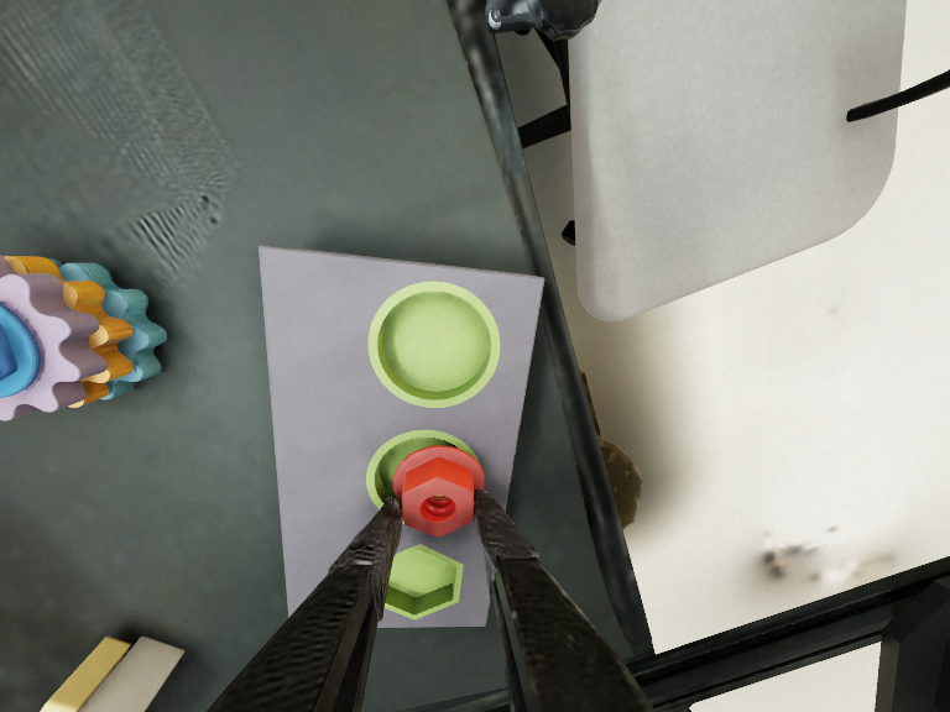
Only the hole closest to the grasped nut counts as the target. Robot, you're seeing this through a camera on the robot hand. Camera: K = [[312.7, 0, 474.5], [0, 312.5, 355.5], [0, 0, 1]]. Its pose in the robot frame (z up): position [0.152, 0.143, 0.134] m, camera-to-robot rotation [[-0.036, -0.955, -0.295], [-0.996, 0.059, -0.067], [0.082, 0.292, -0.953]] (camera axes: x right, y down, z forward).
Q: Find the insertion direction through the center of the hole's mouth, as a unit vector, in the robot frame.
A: [0.00, 0.00, -1.00]

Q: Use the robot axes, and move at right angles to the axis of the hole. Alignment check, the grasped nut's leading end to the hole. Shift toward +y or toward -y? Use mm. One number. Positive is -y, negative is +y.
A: -6

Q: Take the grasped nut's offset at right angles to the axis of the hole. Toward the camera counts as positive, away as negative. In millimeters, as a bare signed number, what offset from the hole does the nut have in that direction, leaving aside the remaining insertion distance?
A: 2

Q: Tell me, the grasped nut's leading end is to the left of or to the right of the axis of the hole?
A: Right

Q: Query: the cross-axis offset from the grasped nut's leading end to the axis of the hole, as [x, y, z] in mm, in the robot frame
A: [-0.9, 5.8, 0.0]

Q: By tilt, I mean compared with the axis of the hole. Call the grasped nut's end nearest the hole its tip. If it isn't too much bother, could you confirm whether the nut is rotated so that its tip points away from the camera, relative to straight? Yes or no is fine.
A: No

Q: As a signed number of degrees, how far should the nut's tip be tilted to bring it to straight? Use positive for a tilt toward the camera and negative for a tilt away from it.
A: -5°
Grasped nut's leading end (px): x=439, y=481
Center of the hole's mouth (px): x=425, y=480
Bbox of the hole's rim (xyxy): [374, 437, 474, 520]
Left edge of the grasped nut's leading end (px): x=393, y=479
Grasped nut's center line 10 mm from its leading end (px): x=438, y=502
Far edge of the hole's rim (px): x=422, y=520
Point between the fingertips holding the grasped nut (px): x=439, y=498
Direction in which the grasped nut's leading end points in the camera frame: [-0.07, -0.37, 0.93]
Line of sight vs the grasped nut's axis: 44 deg
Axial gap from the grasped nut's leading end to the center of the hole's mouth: 2 mm
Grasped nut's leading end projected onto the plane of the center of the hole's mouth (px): x=439, y=477
